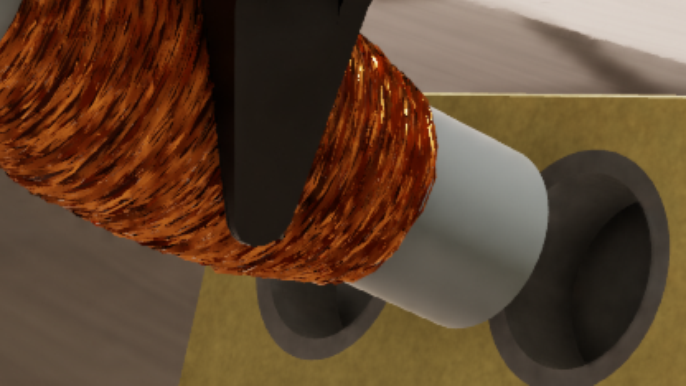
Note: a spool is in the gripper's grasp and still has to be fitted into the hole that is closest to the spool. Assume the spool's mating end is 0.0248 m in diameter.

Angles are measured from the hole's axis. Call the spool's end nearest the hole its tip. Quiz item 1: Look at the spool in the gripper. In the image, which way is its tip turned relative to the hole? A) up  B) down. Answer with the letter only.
B
